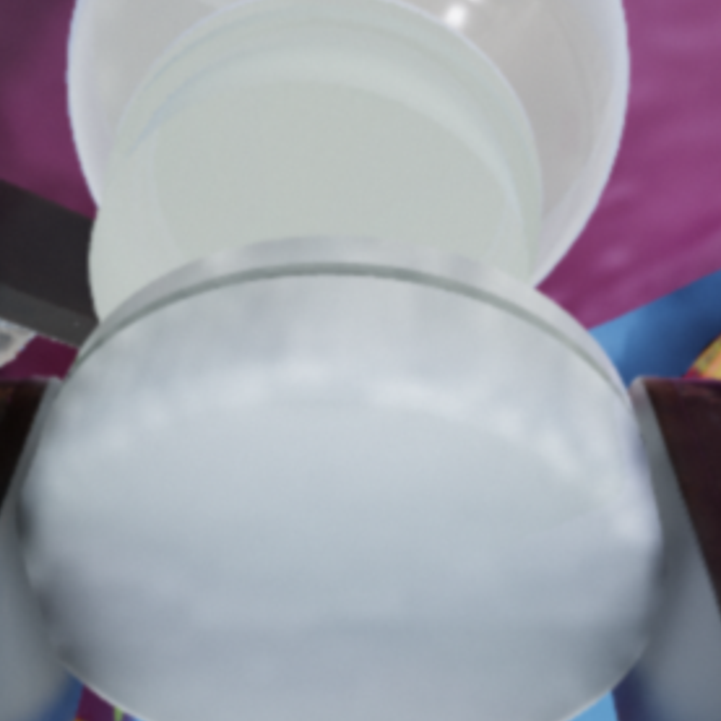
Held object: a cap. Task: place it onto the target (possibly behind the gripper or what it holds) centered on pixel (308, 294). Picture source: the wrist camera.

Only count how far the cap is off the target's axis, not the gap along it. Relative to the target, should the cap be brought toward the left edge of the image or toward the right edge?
It should be brought toward the left edge.
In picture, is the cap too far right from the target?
Yes
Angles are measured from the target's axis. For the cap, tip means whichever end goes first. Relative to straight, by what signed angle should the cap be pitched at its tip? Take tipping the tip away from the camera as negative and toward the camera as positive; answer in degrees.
-7.5°
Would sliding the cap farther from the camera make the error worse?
Yes
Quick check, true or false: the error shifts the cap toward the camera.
False
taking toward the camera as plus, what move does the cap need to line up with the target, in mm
+4 mm
